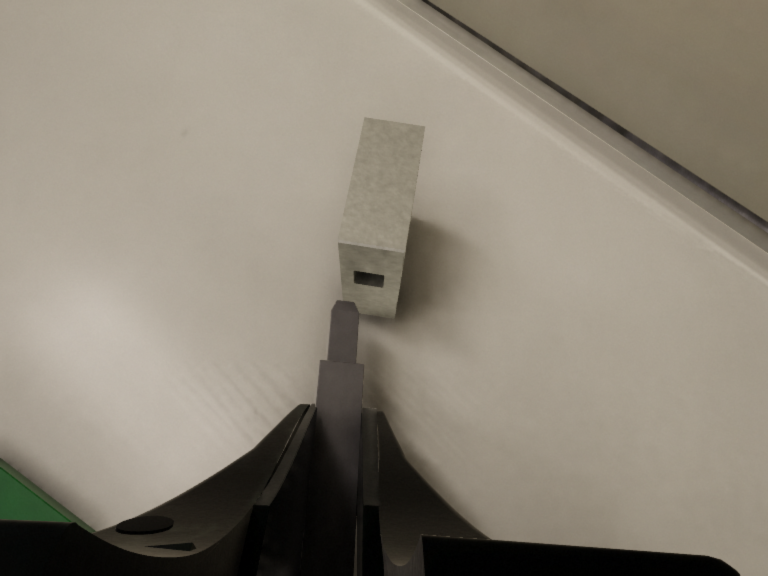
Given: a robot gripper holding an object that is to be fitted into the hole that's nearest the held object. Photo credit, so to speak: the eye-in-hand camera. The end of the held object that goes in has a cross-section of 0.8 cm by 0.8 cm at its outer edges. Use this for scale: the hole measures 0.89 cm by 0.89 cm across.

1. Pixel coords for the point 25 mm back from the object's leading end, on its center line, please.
[338, 386]
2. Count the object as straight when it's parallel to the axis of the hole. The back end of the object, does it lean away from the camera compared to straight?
No
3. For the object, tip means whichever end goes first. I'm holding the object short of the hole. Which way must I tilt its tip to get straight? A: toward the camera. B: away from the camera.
A
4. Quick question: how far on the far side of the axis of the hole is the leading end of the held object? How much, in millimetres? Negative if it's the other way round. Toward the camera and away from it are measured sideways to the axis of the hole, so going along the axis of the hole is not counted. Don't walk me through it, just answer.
5.4
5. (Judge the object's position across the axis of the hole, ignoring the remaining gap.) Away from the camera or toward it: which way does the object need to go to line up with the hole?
toward
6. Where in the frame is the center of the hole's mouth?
[368, 279]
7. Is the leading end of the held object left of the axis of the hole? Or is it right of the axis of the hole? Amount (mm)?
5.5 mm left
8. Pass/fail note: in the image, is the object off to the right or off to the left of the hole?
Off to the left
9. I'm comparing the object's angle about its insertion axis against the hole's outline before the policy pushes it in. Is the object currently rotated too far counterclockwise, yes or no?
No.
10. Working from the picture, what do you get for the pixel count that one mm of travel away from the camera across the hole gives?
1.4
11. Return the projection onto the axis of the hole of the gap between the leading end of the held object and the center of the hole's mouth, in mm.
6.9
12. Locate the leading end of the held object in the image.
[344, 304]
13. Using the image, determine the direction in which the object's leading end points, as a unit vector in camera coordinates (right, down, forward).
[0.03, -0.88, 0.48]
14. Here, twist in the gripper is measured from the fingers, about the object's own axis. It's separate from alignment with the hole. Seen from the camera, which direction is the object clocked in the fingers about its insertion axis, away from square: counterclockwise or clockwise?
clockwise
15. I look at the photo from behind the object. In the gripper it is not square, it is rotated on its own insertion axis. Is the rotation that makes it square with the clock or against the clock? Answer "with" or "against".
against
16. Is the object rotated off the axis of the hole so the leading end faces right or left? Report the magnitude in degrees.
7° left
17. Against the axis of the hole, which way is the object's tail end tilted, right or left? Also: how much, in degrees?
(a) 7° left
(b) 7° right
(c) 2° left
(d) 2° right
b
